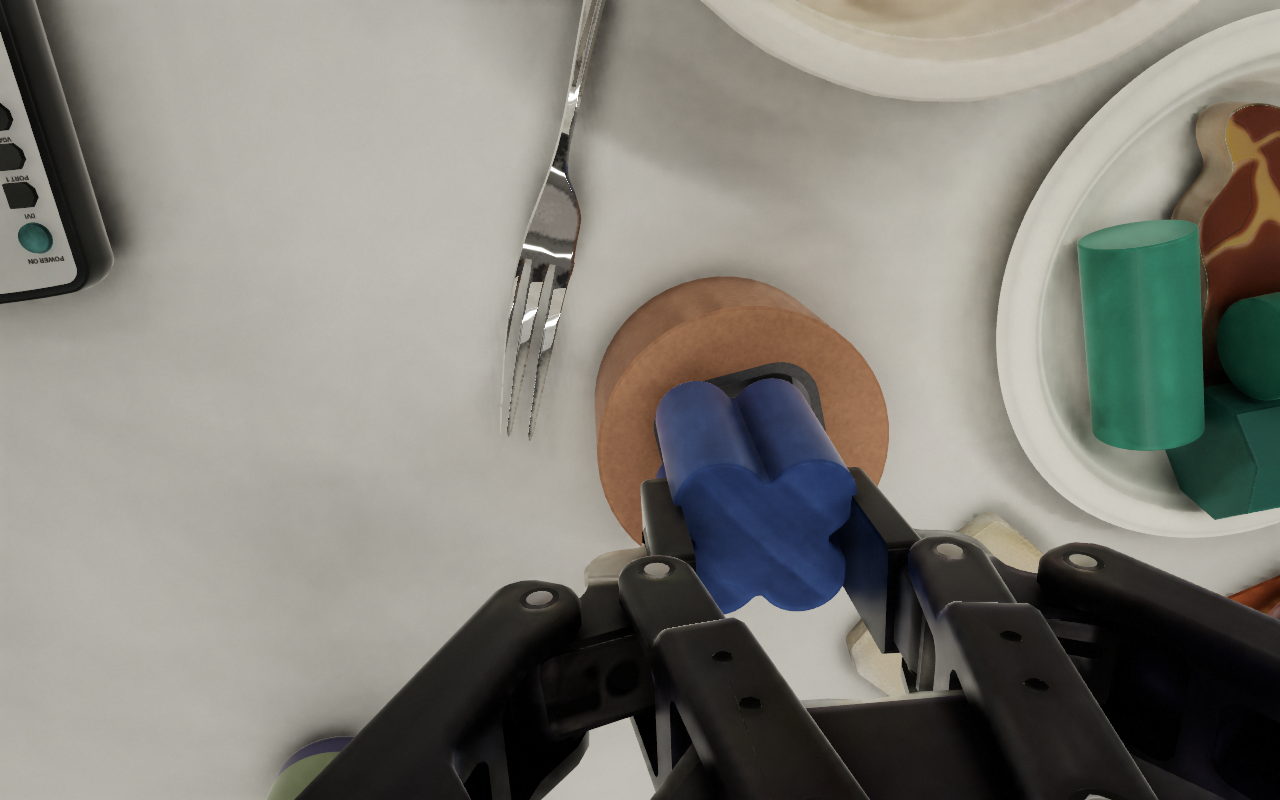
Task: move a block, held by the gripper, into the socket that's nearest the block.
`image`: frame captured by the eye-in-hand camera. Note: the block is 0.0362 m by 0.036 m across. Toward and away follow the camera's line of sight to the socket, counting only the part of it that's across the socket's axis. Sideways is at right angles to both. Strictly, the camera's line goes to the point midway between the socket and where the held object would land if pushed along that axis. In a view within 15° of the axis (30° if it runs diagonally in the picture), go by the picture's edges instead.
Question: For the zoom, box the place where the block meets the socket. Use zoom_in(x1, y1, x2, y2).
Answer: zoom_in(500, 150, 890, 540)
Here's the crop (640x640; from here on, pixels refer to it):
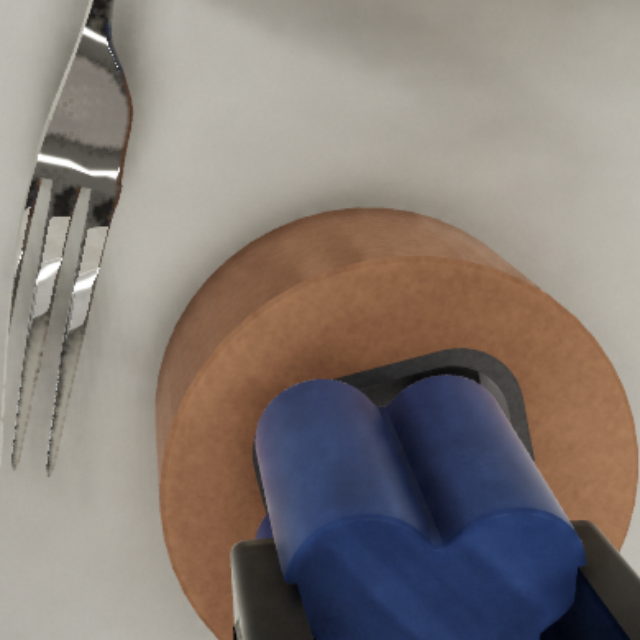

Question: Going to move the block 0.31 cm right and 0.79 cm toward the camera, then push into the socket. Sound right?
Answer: Not yet. That move goes the wrong way. Swing the block's back end 3° right and 6° toward the camera, pivoting on its leading end. Roll it 14° counterclockwise, as seen from its back end. Shift the block 0.31 cm right and 0.79 cm away from the camera. Then slide it straight in.

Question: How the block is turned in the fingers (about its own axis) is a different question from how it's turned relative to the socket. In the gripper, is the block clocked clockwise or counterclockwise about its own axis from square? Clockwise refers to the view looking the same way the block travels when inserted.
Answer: Clockwise

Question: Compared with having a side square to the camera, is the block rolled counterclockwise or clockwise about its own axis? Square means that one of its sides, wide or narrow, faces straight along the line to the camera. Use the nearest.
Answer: Clockwise

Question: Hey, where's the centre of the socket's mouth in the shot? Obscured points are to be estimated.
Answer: [402, 495]

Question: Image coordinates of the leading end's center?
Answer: [375, 487]

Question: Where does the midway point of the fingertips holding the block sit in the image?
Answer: [407, 591]

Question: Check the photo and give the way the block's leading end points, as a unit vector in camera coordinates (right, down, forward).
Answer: [-0.08, -0.43, 0.90]

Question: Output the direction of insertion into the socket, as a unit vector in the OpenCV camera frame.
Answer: [-0.07, -0.32, 0.94]

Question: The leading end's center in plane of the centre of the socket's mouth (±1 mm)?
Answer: No

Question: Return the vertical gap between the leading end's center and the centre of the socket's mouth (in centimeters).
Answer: 1.06 cm

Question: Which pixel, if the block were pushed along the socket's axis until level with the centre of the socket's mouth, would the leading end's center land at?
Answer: [363, 461]

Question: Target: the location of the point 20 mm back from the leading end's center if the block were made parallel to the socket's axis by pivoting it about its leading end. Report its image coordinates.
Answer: [402, 544]
